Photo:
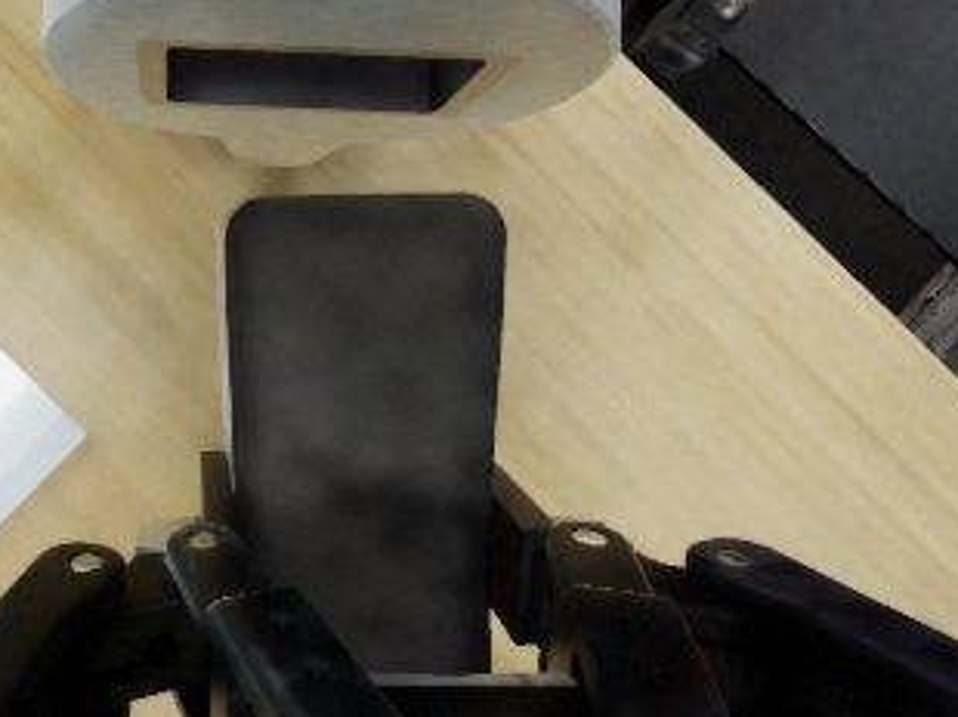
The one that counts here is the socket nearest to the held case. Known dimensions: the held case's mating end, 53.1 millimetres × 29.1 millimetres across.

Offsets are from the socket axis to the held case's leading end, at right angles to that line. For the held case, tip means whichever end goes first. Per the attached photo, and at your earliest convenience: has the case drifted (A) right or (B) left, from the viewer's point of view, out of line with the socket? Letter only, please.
A

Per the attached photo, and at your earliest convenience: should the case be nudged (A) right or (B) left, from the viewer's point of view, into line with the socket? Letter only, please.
B

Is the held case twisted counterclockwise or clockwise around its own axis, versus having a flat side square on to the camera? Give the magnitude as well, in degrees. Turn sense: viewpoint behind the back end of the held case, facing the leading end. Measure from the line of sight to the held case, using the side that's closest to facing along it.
clockwise, 11°

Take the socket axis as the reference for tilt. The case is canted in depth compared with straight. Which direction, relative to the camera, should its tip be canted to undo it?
Away from the camera

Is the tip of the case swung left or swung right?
It's swung left.

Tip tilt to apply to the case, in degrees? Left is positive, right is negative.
-2°

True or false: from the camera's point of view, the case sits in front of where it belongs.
False

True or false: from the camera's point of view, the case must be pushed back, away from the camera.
False
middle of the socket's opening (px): (312,83)
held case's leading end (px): (351,191)
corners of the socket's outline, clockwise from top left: (159,46), (496,60), (433,113), (167,102)
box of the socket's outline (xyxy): [159, 46, 496, 113]
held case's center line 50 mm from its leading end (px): (350,439)
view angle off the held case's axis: 88°
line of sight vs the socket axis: 72°
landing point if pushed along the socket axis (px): (355,89)
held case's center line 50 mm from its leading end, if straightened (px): (341,445)
